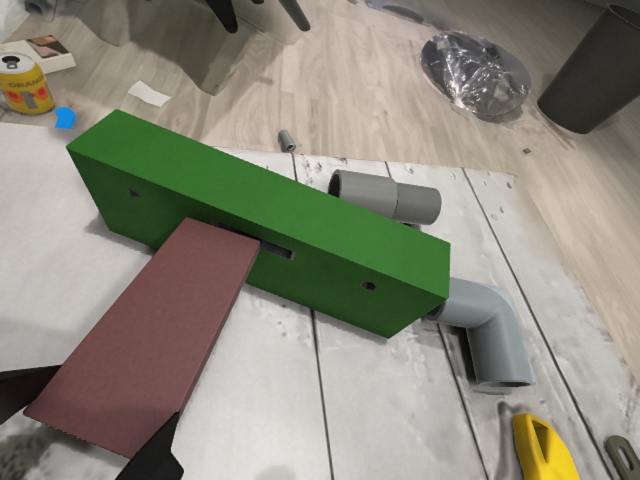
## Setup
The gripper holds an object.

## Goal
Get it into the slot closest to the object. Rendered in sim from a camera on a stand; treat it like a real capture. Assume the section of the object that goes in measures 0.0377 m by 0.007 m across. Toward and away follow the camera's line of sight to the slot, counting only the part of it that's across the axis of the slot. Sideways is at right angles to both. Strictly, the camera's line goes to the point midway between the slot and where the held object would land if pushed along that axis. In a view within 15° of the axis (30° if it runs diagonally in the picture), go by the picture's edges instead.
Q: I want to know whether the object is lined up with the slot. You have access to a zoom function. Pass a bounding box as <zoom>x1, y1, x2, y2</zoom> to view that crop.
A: <zoom>20, 120, 380, 480</zoom>
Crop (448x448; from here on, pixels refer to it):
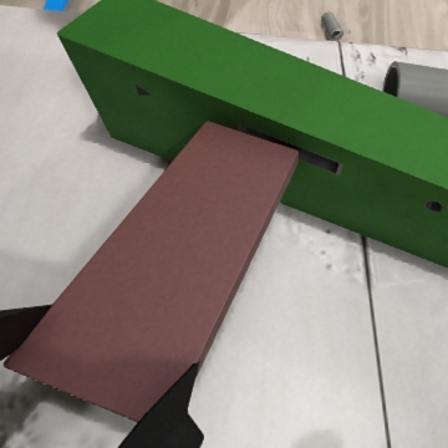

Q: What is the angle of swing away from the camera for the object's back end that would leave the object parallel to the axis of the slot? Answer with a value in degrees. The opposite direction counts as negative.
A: +1.4

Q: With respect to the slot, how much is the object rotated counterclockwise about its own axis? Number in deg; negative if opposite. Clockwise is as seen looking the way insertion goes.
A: +5.2

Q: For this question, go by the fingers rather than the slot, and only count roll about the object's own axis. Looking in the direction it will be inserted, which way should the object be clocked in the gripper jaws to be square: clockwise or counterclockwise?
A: Clockwise

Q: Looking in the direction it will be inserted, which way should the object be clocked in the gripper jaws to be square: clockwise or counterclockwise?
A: Clockwise

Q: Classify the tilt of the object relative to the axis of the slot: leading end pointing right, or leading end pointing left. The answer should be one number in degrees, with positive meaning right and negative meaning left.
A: +0.5
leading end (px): (253, 140)
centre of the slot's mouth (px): (289, 149)
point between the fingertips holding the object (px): (129, 338)
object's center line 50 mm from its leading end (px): (173, 265)
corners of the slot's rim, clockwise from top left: (241, 124), (339, 163), (335, 173), (241, 136)
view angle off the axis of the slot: 58.3 deg
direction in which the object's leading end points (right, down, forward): [0.27, -0.74, 0.62]
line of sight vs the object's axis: 58.2 deg
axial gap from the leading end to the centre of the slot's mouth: 1.8 mm
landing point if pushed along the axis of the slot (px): (255, 137)
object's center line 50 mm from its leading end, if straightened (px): (174, 266)
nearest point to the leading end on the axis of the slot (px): (287, 153)
